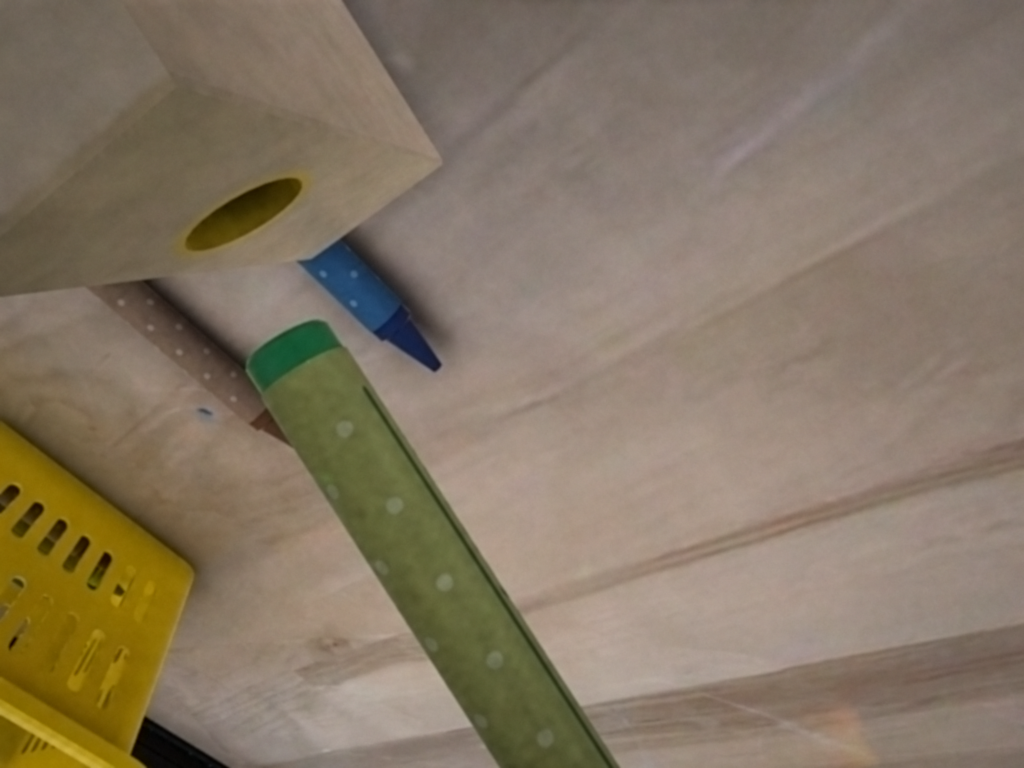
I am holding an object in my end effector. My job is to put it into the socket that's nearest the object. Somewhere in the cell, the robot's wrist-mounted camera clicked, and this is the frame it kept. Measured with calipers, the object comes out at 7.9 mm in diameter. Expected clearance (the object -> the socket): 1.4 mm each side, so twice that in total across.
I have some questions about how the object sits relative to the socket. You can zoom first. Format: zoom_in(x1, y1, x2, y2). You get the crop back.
zoom_in(0, 148, 620, 768)
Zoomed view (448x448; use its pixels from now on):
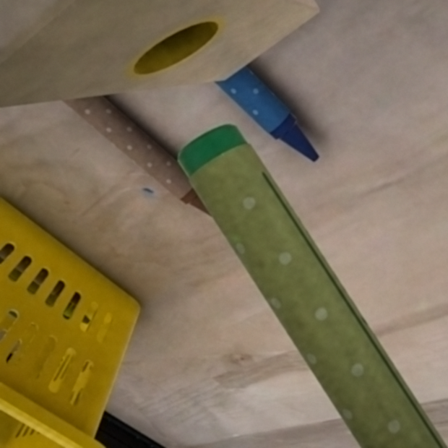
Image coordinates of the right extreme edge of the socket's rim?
[218, 25]
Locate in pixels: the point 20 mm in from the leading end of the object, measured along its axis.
[302, 288]
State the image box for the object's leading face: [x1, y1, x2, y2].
[175, 122, 235, 159]
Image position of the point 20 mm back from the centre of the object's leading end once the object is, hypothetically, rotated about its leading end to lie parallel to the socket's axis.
[303, 283]
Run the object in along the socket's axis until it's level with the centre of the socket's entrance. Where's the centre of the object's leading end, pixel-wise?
[151, 60]
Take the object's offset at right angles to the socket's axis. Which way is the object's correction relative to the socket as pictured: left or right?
Right
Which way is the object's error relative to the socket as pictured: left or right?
Left
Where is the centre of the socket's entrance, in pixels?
[177, 48]
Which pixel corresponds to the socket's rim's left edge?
[134, 72]
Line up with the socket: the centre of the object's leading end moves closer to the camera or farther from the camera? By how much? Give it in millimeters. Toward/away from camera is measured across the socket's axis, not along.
0.9 mm farther
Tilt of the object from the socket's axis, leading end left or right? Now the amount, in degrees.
1.0° right
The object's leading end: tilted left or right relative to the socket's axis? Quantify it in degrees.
1.0° right
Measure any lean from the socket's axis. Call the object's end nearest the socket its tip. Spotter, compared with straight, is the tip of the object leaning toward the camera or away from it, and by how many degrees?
Away from the camera, 7.4°
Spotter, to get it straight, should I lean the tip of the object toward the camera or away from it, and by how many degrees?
Toward the camera, 7.4°
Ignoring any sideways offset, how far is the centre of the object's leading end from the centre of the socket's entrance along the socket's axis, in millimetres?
10.7 mm
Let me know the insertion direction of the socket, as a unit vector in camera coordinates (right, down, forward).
[-0.54, -0.84, -0.10]
